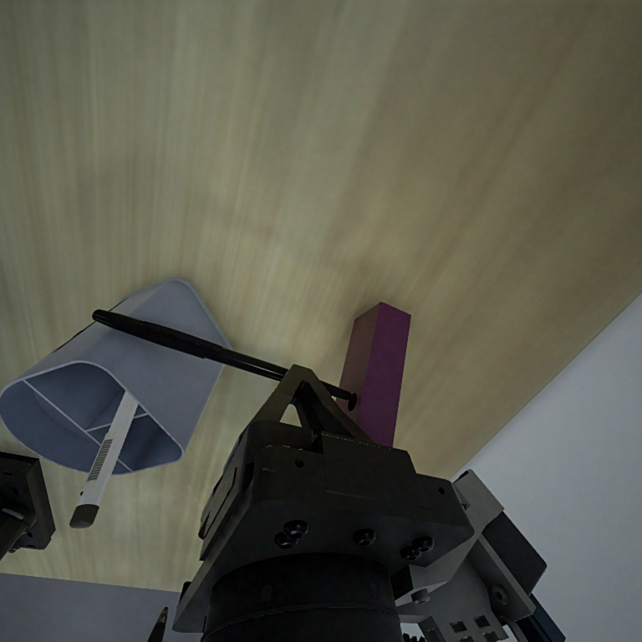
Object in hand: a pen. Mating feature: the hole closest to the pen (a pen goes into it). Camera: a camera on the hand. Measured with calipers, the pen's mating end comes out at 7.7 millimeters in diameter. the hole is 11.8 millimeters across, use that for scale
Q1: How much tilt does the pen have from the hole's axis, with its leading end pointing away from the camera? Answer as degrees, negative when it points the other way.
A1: 0
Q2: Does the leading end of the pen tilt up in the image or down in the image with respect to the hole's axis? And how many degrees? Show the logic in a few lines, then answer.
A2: Leading end at (350, 396)
50 mm back along its center line: (277, 373)
If it were straight, that would be at (278, 371)
The difference has a component of 1.9 px down in the image
At about 1.69 px/mm, that's 1.9 / 1.69 = 1.1 mm
Its back end leans asin(1.1 / 50) = 1° that way, so its leading end points up in the image
Answer: 1° up
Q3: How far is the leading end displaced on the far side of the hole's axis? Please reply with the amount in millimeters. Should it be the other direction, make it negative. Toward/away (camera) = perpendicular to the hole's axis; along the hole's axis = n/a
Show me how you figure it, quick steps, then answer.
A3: Leading end at (350, 396), hole at (352, 401)
Gap along the axis ≈ 1.5 mm
Pushed straight in, it lands at (352, 397)
Its miss has a component of 1.0 px away from the camera
Scale that way ≈ 0.66 px/mm
Offset = 1.0 / 0.66 = 1.5 mm
Answer: 1.5
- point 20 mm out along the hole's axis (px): (324, 392)
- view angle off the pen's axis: 66°
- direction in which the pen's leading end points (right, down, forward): [0.91, 0.35, 0.23]
